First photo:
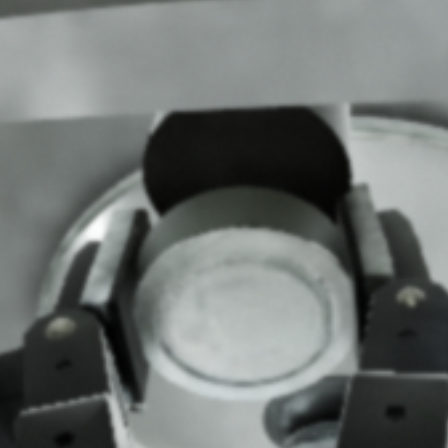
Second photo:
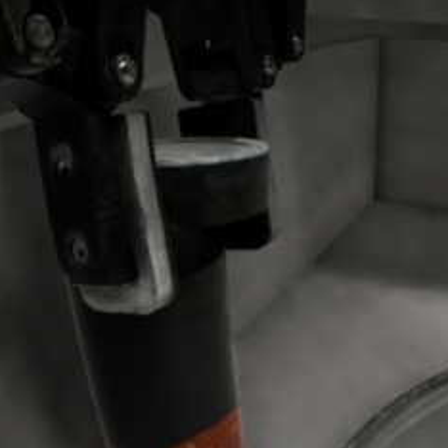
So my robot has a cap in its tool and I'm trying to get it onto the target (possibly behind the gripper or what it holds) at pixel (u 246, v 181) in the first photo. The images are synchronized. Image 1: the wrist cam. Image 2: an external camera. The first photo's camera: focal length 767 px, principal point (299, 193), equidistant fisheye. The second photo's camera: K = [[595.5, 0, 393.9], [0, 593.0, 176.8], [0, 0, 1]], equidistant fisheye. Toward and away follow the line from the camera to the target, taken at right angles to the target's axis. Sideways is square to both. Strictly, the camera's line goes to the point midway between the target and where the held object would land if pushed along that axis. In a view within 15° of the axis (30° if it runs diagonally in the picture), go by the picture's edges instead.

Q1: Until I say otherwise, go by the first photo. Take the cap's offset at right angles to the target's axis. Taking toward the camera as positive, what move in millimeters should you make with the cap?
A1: 12.9 mm
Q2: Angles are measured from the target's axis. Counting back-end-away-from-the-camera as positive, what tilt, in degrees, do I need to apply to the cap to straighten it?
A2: 6 degrees
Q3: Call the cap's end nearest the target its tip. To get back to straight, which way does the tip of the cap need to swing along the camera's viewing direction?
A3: Toward the camera
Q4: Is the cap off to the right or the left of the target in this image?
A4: The right
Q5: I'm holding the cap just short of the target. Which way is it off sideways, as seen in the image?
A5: Right.
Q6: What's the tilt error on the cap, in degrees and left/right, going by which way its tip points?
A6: 6° left
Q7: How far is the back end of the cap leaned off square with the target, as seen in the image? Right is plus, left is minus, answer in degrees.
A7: 6°
